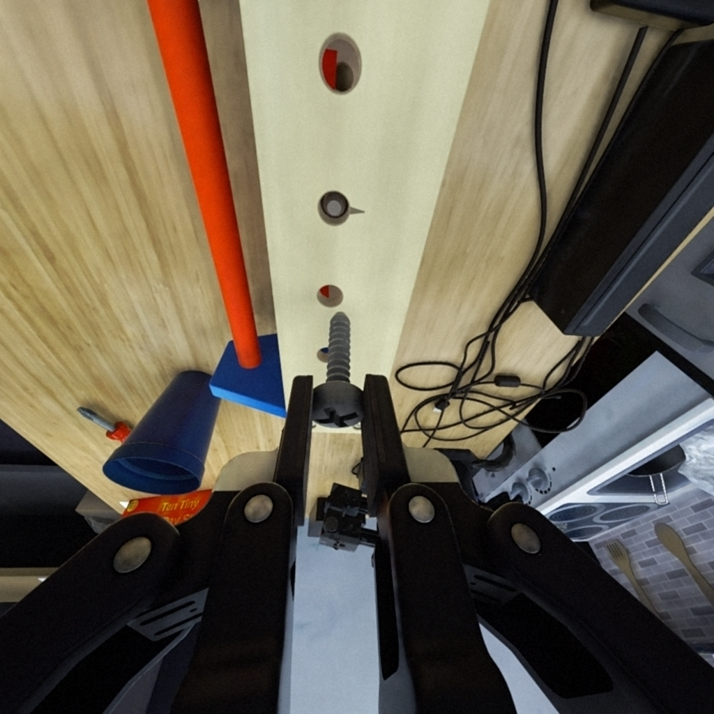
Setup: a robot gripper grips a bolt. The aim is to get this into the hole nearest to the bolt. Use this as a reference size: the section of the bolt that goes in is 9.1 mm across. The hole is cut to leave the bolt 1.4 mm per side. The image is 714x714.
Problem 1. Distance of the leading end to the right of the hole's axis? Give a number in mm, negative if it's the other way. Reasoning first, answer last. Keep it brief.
Leading end at (340, 316), hole at (330, 296)
Gap along the axis ≈ 18.7 mm
Pushed straight in, it lands at (340, 294)
Its miss has a component of 10.5 px to the right
Scale that way ≈ 2.02 px/mm
Offset = 10.5 / 2.02 = 5.2 mm
Answer: 5.2

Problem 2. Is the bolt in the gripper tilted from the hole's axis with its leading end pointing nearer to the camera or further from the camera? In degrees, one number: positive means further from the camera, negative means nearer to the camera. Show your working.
Leading end at (340, 316)
50 mm back along its center line: (336, 418)
If it were straight, that would be at (338, 407)
The difference has a component of 11.7 px further from the camera
At about 1.82 px/mm, that's 11.7 / 1.82 = 6.4 mm
Its rear end leans asin(6.4 / 50) = 7° that way, so its leading end points nearer to the camera
Answer: -7

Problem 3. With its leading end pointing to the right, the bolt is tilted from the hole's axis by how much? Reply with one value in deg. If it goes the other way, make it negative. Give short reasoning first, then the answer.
Leading end at (340, 316)
50 mm back along its center line: (336, 418)
If it were straight, that would be at (338, 407)
The difference has a component of 1.2 px to the left
At about 3.07 px/mm, that's 1.2 / 3.07 = 0.4 mm
Its rear end leans asin(0.4 / 50) = 0° that way
Answer: 0

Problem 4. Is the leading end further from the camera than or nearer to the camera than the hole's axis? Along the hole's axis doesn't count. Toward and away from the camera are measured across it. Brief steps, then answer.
Leading end at (340, 316), hole at (330, 296)
Gap along the axis ≈ 18.7 mm
Pushed straight in, it lands at (340, 294)
Its miss has a component of 3.0 px nearer to the camera
Scale that way ≈ 1.77 px/mm
Offset = 3.0 / 1.77 = 1.7 mm
Answer: nearer

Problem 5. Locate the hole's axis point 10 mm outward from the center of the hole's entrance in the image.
(329, 307)

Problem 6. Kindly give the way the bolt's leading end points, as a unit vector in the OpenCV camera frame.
[-0.01, -0.77, 0.63]

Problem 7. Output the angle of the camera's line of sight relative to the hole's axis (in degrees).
31

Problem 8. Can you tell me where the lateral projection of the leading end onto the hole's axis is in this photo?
(328, 318)
